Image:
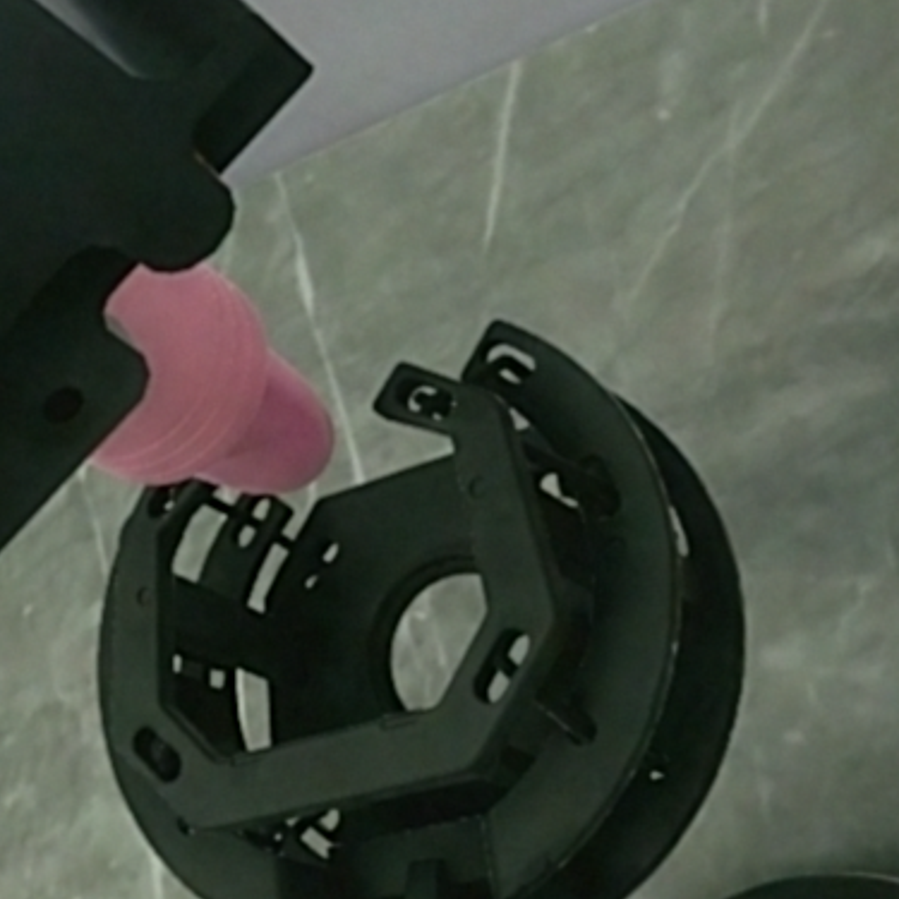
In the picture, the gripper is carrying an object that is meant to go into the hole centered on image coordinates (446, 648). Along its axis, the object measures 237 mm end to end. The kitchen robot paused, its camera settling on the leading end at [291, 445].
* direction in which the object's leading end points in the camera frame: [0.57, 0.36, 0.74]
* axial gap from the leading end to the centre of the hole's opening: 49.1 mm
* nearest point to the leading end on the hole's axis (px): [288, 563]
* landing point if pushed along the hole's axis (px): [444, 539]

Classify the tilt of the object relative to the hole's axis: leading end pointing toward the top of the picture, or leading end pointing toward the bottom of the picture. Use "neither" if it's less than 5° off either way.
neither

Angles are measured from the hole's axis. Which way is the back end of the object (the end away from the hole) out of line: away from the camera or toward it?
Toward it

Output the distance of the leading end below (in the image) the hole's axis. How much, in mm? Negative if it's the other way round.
-16.2

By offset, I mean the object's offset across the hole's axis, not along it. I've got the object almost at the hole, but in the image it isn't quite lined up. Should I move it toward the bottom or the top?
bottom

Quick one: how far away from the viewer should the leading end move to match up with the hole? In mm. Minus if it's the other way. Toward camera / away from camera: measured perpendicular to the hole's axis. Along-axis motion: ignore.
-10.8

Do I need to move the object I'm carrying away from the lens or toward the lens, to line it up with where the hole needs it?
I need to move it toward the lens.
